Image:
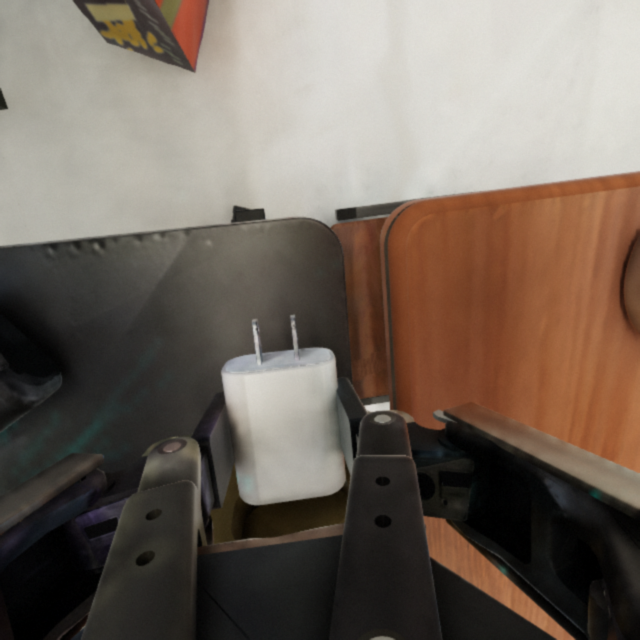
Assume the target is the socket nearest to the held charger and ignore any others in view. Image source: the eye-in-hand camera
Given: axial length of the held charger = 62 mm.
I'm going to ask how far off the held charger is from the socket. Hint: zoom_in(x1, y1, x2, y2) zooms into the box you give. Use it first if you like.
zoom_in(120, 250, 510, 640)
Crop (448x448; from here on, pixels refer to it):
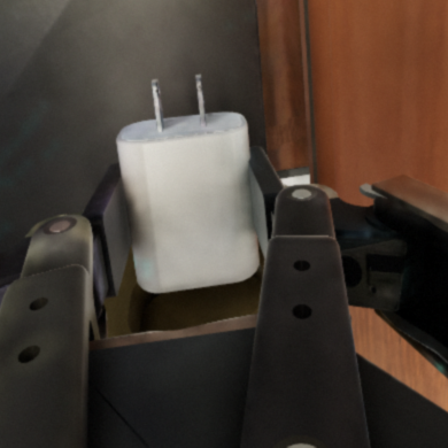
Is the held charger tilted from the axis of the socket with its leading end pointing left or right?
Left
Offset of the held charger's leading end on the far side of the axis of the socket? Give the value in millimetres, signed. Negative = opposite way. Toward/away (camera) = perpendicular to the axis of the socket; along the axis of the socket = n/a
5.2
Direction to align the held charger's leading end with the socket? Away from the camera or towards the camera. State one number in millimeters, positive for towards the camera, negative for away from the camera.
5.2
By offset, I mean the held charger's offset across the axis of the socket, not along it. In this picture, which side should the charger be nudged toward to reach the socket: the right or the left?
It should be nudged toward the left.
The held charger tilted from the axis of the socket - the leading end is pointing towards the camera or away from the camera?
Towards
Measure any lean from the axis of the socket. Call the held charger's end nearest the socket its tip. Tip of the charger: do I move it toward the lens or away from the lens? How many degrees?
Away from the lens, 8°
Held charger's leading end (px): [198, 264]
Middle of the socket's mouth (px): [196, 289]
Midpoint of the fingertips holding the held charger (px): [191, 183]
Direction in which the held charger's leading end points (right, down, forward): [0.09, 0.98, 0.18]
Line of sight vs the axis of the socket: 45°
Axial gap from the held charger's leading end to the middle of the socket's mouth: 4.3 mm
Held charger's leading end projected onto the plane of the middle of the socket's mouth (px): [201, 274]
